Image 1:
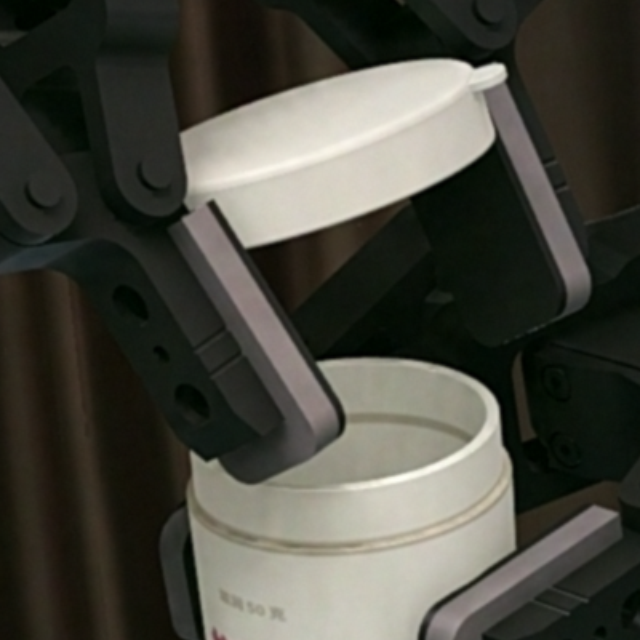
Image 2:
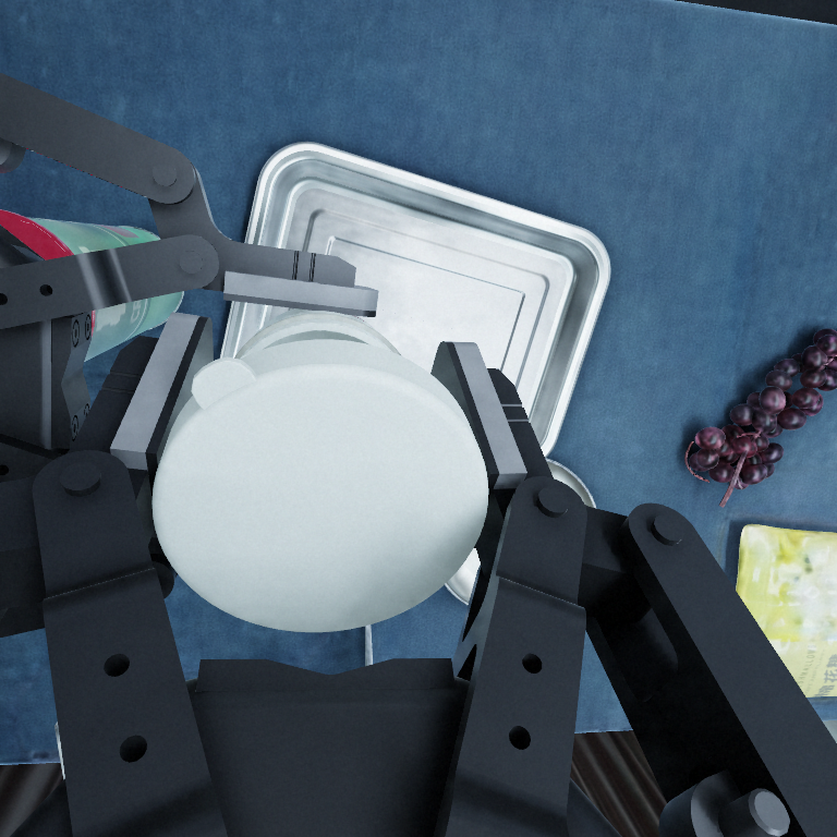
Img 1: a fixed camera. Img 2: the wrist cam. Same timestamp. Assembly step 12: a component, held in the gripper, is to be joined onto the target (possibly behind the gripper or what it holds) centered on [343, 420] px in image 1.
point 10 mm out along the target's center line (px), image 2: (322, 435)

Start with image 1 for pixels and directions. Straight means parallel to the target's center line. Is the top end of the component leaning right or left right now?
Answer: Left

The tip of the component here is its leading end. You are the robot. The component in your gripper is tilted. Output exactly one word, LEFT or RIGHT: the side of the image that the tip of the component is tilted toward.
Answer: RIGHT
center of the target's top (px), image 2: (321, 423)
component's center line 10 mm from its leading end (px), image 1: (295, 124)
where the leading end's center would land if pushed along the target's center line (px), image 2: (322, 425)
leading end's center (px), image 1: (316, 190)
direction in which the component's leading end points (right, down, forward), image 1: [0.30, 0.92, 0.24]
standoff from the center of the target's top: 36 mm
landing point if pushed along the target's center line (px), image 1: (339, 420)
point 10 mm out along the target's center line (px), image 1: (337, 357)
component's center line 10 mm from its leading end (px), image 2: (327, 517)

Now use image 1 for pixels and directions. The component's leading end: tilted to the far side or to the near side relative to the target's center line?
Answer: near side

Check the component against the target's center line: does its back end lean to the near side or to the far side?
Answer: far side
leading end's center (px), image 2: (325, 480)

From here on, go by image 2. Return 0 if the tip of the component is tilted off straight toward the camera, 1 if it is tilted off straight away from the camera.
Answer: 0

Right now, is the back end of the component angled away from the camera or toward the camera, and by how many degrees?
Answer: Away from the camera, 16 degrees
